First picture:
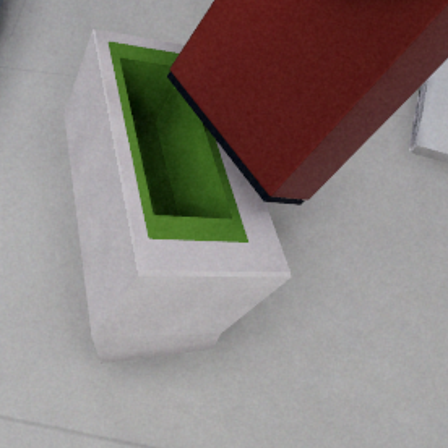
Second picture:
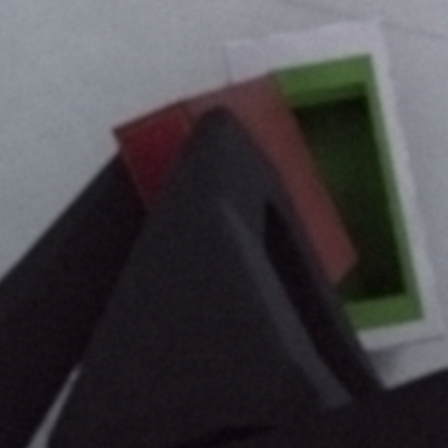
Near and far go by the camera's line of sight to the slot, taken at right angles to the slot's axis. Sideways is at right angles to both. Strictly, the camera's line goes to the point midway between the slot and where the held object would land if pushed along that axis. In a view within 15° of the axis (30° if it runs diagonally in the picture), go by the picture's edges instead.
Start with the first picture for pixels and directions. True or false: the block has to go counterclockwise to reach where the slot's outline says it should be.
False.
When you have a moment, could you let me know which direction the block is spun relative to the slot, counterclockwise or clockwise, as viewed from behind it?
Counterclockwise
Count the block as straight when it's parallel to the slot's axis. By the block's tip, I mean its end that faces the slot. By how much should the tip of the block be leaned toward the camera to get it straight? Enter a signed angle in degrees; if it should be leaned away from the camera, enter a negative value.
-17.8°
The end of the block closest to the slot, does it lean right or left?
It leans left.
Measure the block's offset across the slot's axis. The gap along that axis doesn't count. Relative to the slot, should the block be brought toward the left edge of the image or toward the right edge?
It should be brought toward the left edge.
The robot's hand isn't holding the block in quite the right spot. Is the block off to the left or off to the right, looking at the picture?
It's off to the right.
